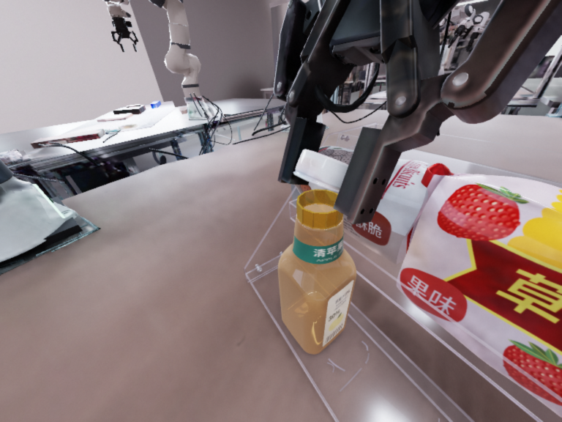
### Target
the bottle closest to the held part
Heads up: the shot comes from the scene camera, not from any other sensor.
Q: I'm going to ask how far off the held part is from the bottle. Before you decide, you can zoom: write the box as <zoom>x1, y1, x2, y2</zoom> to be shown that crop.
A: <zoom>280, 140, 380, 240</zoom>
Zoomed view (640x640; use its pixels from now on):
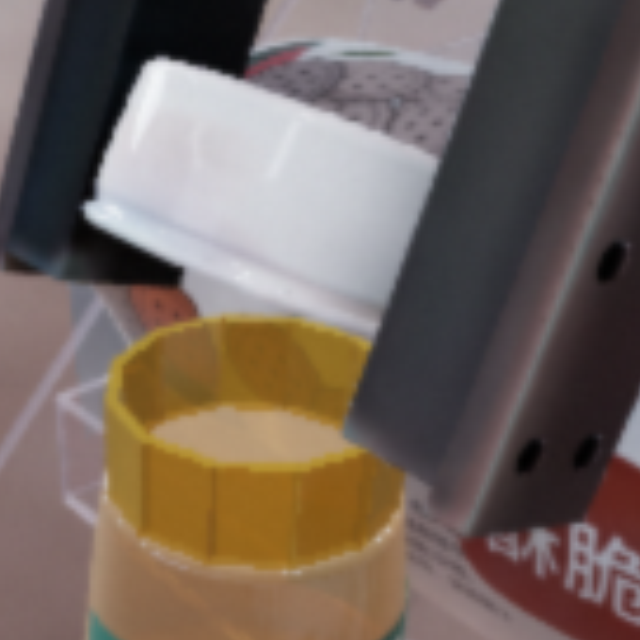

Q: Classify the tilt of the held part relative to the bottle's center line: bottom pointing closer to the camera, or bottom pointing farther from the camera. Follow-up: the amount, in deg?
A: 23° closer

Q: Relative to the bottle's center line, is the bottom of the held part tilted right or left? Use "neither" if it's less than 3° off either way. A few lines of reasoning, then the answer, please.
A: Bottom at (256, 282)
10 mm back along its center line: (296, 191)
If it were straight, that would be at (261, 192)
The difference has a component of 35.2 px right
At about 10.17 px/mm, that's 35.2 / 10.17 = 3.5 mm
Its top leans asin(3.5 / 10) = 20° that way, so its bottom points left
Answer: Left

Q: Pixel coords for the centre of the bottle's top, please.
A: (256, 385)

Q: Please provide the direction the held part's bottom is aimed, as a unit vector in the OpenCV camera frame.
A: [-0.36, 0.90, 0.26]

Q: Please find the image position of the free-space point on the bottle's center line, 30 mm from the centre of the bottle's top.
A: (273, 118)

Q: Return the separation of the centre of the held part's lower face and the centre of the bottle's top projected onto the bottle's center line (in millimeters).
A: 12.3

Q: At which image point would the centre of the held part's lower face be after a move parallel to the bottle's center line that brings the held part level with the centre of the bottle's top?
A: (250, 383)
